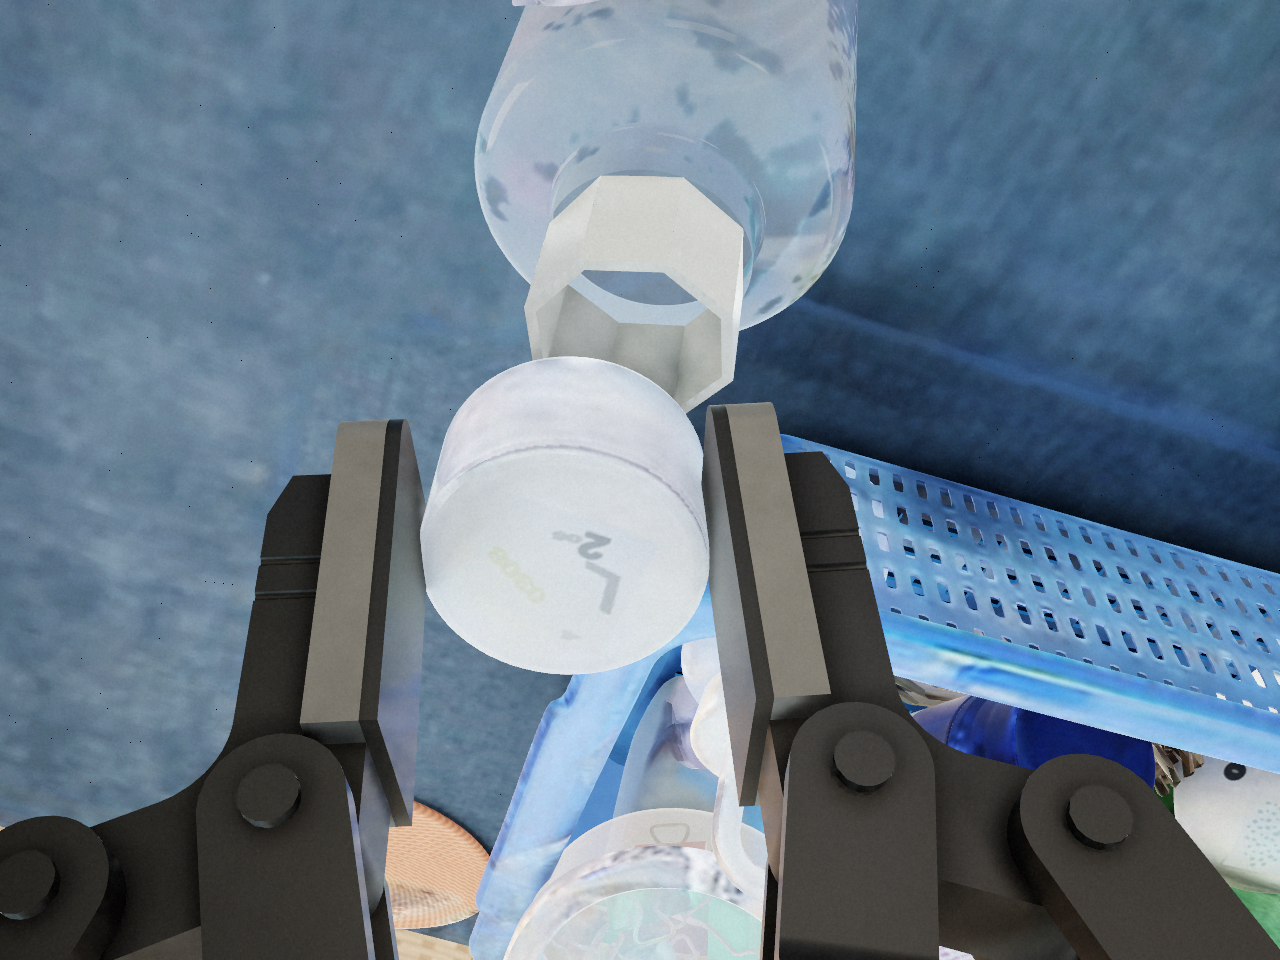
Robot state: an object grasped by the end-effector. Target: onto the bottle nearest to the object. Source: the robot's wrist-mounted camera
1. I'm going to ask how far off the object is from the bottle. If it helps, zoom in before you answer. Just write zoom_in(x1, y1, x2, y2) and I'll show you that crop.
zoom_in(320, 120, 870, 670)
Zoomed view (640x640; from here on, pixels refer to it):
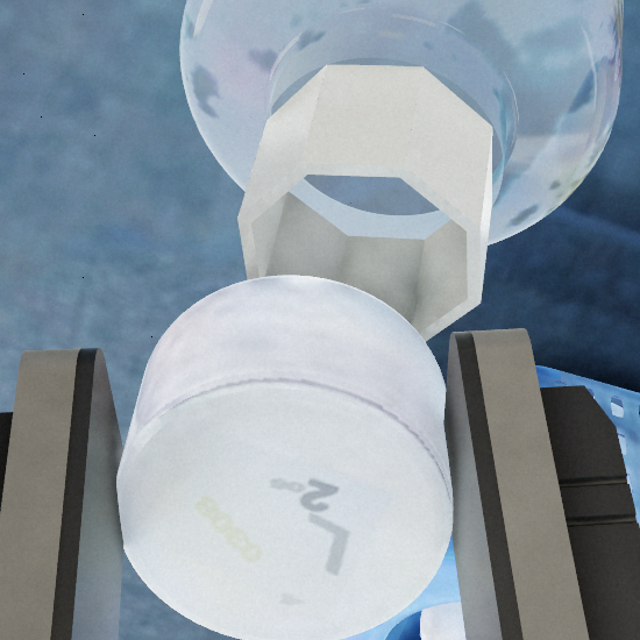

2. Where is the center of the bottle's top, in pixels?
x=358, y=262

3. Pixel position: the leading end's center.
x=295, y=403

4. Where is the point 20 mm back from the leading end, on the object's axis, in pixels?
x=283, y=516

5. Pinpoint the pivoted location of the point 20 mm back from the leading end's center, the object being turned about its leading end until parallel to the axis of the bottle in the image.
x=263, y=547

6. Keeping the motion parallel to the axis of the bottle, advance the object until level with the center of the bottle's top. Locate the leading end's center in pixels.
x=309, y=340

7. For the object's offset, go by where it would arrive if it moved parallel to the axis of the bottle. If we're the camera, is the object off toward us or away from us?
away from us

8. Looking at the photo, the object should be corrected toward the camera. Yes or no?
Yes

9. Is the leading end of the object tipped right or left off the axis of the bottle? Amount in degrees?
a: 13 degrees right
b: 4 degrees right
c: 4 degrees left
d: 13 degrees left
c

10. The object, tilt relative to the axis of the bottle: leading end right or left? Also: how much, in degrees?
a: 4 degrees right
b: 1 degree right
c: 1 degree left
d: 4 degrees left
d

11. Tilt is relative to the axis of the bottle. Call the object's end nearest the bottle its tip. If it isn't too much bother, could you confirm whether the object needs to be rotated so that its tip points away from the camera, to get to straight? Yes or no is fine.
No

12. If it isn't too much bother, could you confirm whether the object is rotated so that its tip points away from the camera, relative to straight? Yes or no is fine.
Yes
